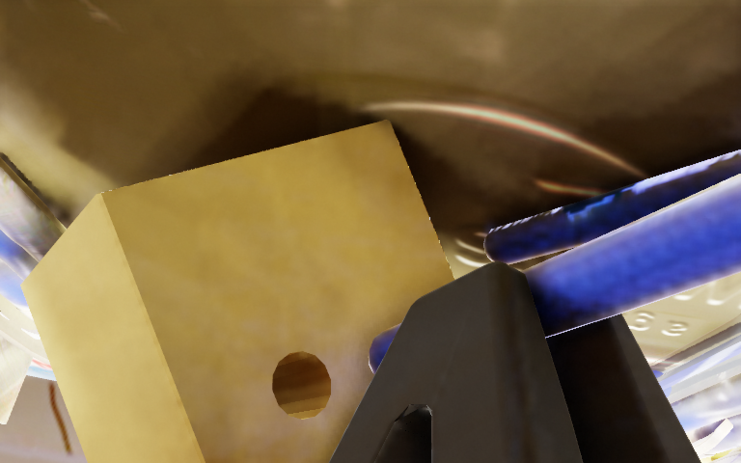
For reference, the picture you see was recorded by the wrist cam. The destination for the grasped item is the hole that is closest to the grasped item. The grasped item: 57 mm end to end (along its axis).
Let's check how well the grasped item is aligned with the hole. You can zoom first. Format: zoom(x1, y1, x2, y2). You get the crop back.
zoom(180, 133, 510, 463)
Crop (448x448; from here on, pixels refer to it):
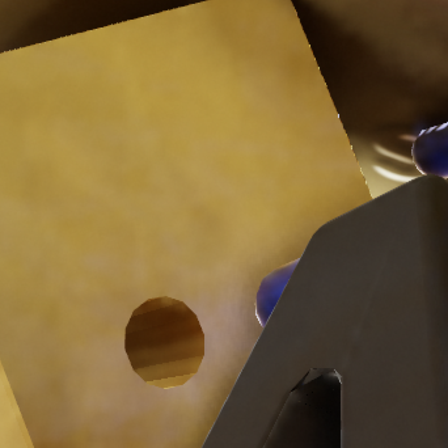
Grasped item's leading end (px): [276, 309]
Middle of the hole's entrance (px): [165, 341]
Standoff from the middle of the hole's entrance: 3.8 mm
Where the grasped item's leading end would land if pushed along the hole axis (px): [255, 315]
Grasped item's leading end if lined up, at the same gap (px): [185, 337]
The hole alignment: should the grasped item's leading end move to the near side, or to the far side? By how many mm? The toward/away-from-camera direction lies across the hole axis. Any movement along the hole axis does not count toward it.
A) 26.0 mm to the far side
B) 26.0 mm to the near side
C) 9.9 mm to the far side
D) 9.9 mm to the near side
D
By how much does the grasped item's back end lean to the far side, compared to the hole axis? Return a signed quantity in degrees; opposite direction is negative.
2
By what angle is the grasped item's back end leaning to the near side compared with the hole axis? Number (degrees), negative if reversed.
-2
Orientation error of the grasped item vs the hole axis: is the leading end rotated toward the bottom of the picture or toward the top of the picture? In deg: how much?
Down, 4°
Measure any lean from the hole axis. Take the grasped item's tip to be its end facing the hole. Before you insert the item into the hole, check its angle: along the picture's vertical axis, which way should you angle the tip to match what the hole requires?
Up
